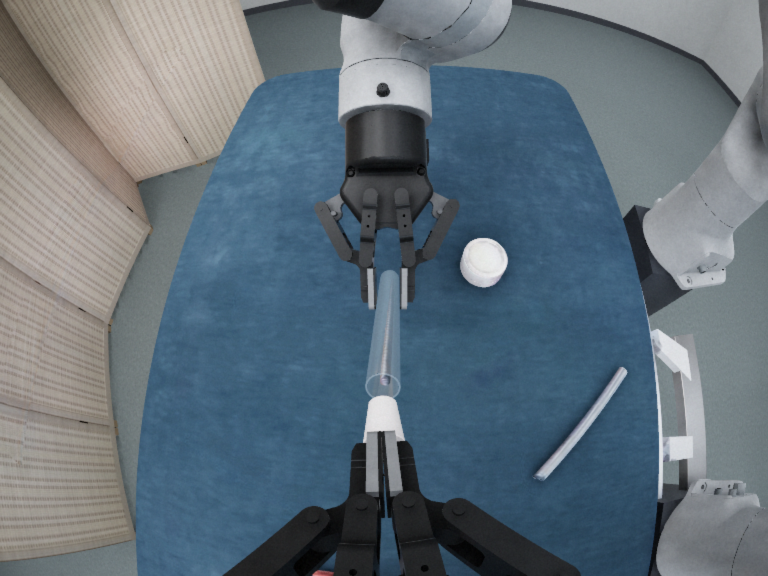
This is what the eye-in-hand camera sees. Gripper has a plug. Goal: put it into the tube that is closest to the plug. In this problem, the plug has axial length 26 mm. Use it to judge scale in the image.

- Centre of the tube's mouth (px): [382, 387]
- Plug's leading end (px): [382, 403]
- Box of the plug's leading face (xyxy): [368, 394, 396, 410]
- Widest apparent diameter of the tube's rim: 31 px
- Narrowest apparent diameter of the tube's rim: 24 px
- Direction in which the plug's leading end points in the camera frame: [-0.03, -0.58, 0.82]
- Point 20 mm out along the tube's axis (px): [381, 409]
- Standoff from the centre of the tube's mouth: 19.2 mm
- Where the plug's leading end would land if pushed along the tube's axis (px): [383, 382]
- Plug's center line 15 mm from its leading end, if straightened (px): [381, 421]

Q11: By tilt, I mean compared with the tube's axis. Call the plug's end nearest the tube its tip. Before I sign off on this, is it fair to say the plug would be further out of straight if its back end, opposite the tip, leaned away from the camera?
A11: Yes

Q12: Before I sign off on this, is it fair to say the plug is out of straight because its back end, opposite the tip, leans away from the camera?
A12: Yes

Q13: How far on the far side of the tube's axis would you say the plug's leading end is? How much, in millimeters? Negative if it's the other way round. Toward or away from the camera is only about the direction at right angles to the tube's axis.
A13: -4.1

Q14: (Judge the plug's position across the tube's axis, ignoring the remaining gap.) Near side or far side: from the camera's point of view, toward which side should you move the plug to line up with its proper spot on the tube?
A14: Far side

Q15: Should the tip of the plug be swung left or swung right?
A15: It should be swung right.

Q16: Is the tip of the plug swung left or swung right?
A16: It's swung left.
